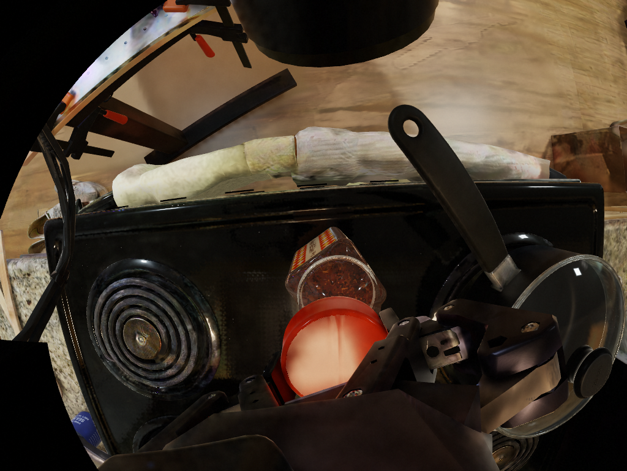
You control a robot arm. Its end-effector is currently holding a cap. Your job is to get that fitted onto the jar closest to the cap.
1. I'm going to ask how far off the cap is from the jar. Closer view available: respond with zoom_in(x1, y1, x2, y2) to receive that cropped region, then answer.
zoom_in(240, 240, 430, 430)
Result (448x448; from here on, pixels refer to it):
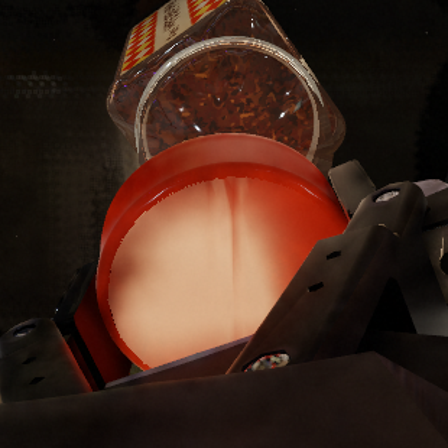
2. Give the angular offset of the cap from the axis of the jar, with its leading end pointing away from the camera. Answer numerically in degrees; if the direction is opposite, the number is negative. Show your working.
Leading end at [224, 247]
20 mm back along its center line: [231, 287]
If it were straight, that would be at [230, 287]
The difference has a component of 0.1 px farther from the camera
At about 4.15 px/mm, that's 0.1 / 4.15 = 0.0 mm
Its back end leans asin(0.0 / 20) = 0° that way
=> 0
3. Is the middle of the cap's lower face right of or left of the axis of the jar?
Left
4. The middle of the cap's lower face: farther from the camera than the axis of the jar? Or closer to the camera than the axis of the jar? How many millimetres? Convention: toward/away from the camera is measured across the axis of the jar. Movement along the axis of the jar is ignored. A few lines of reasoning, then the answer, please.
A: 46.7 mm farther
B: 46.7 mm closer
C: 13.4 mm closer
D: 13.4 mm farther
Leading end at [224, 247], jar at [237, 154]
Gap along the axis ≈ 24.7 mm
Pushed straight on, it lands at [217, 207]
Its miss has a component of 47.8 px farther from the camera
Scale that way ≈ 3.58 px/mm
Offset = 47.8 / 3.58 = 13.4 mm
=> D
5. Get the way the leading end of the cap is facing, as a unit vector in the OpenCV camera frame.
[-0.01, -0.11, 0.99]
